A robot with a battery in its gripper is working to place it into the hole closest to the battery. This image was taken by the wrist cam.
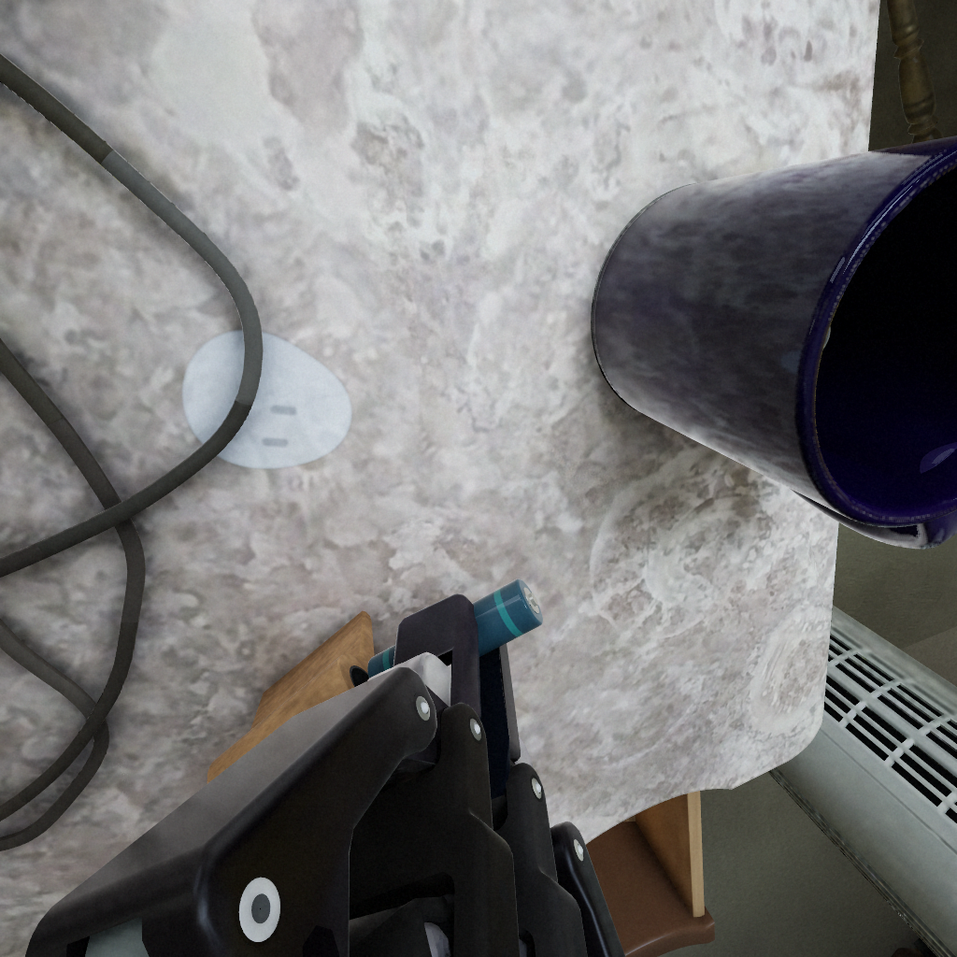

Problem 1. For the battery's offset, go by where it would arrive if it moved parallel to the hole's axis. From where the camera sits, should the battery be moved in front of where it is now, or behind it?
behind
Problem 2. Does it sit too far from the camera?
No.
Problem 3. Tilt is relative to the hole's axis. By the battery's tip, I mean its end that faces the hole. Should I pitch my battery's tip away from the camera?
No.
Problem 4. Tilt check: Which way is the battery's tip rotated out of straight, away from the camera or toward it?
The tip is rotated 9.7° away from the camera.
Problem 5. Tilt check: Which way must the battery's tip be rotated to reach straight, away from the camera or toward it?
The tip must be rotated 9.7° toward the camera.
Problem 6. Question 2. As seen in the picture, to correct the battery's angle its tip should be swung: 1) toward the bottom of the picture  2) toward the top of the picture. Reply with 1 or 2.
1
